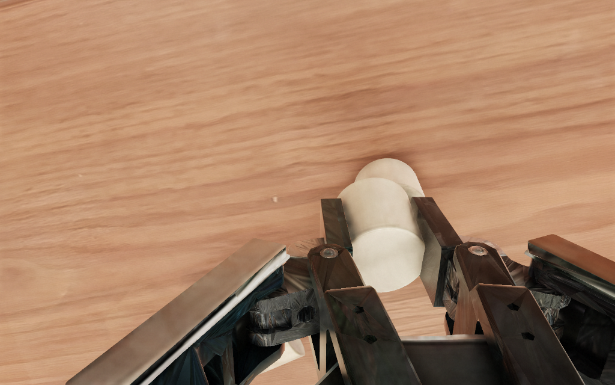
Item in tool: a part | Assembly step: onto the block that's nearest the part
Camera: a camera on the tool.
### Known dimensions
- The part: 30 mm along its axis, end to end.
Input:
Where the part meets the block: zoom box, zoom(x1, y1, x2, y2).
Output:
zoom(300, 120, 490, 310)
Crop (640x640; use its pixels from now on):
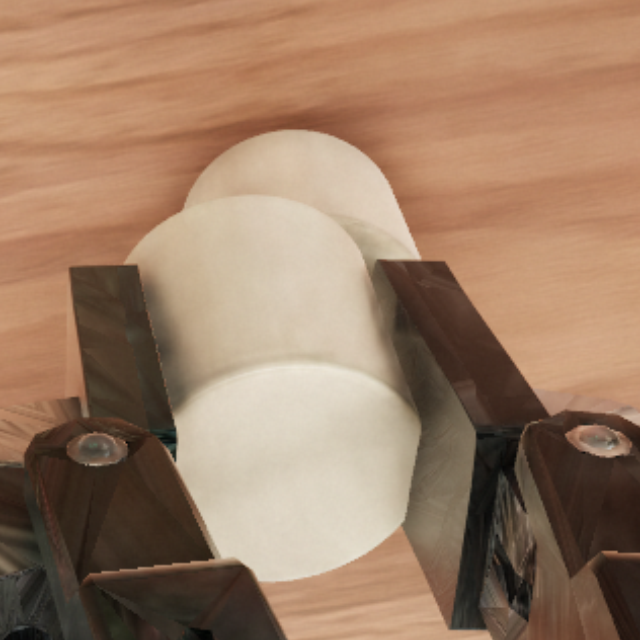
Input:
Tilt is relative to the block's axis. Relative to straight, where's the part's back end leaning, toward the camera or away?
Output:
It's leaning away from the camera.
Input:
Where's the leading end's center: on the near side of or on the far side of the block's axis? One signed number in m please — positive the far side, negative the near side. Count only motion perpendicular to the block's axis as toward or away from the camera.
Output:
-0.008
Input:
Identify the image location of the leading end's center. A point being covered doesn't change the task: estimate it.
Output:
(238, 299)
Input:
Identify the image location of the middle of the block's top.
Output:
(313, 332)
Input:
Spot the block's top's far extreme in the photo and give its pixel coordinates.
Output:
(337, 437)
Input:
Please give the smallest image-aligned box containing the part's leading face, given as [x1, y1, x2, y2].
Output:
[110, 192, 366, 397]
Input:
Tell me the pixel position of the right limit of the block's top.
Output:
(438, 304)
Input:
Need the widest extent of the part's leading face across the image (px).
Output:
258 px
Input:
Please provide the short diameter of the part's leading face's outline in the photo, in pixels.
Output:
202 px
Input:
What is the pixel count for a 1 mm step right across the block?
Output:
8.8
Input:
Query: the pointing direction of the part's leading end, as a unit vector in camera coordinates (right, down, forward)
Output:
[-0.03, -0.55, 0.83]
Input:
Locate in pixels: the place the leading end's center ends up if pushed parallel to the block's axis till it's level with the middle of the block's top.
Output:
(236, 288)
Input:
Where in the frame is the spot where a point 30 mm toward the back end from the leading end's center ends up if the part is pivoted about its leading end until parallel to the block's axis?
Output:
(265, 436)
